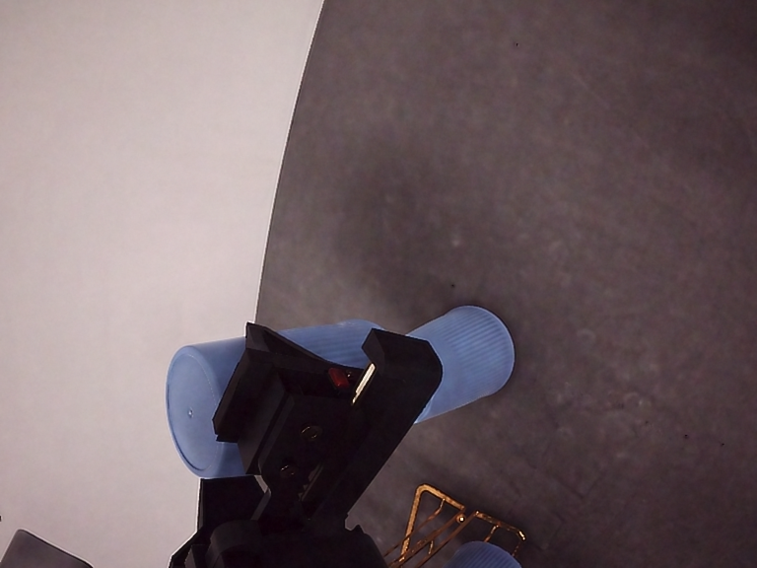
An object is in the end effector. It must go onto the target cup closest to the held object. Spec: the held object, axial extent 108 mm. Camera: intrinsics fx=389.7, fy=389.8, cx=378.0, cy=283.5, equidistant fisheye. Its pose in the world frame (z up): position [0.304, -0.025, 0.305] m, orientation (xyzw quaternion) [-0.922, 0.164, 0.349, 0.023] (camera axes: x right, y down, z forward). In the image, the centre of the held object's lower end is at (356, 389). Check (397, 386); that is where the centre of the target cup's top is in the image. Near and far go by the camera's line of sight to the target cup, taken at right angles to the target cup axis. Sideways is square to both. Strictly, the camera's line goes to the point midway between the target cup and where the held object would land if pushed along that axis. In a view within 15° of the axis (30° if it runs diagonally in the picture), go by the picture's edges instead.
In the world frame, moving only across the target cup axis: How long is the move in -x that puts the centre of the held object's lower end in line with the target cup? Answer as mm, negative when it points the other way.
2.0
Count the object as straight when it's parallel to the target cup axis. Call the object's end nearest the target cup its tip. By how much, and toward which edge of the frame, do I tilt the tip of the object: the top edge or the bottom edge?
7° toward the top edge
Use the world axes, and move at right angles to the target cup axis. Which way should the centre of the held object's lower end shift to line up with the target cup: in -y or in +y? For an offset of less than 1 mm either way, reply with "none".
-y
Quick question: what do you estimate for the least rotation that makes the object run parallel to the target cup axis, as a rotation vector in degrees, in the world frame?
[8, -6, 0]
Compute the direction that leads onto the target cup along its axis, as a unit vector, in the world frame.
[0.00, 0.00, -1.00]
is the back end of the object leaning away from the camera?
no
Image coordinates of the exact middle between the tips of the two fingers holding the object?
(235, 383)
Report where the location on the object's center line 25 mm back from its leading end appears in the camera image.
(327, 394)
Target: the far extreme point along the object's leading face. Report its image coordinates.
(312, 405)
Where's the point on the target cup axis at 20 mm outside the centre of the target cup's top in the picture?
(378, 394)
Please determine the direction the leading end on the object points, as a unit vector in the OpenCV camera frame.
[0.60, 0.09, 0.79]
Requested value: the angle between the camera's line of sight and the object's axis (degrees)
41
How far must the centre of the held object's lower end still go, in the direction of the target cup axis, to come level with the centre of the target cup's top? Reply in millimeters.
38.4 mm
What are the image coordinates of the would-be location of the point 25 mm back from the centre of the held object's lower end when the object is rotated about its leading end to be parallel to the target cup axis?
(325, 400)
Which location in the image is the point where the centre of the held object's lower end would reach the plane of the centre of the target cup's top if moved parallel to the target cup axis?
(395, 373)
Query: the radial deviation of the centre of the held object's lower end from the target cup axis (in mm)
8.8
